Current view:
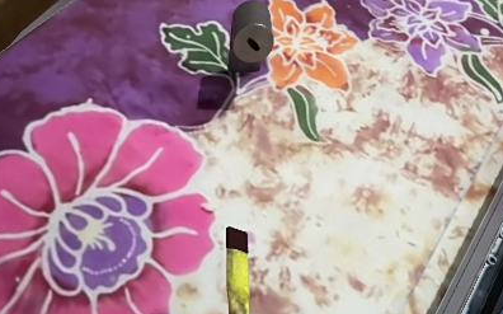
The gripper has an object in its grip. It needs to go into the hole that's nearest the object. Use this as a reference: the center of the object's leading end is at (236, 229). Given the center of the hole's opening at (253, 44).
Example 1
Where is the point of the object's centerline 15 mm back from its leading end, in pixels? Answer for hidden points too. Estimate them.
(237, 264)

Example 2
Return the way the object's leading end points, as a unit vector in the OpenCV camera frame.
[0.03, -0.83, 0.55]

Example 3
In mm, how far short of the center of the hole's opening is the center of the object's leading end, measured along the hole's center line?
138.9 mm

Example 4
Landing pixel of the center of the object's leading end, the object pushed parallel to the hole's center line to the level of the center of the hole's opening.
(230, 35)

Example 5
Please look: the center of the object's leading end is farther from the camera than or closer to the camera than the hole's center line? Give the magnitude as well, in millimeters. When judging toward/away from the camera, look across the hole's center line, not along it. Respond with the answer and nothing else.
8.1 mm closer

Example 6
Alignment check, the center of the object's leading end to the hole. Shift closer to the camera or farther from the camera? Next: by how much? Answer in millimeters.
8.1 mm farther

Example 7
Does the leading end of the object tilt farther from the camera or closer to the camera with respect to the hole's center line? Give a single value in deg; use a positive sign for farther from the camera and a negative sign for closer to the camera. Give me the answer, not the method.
0

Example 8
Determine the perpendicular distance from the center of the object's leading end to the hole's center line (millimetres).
16.0
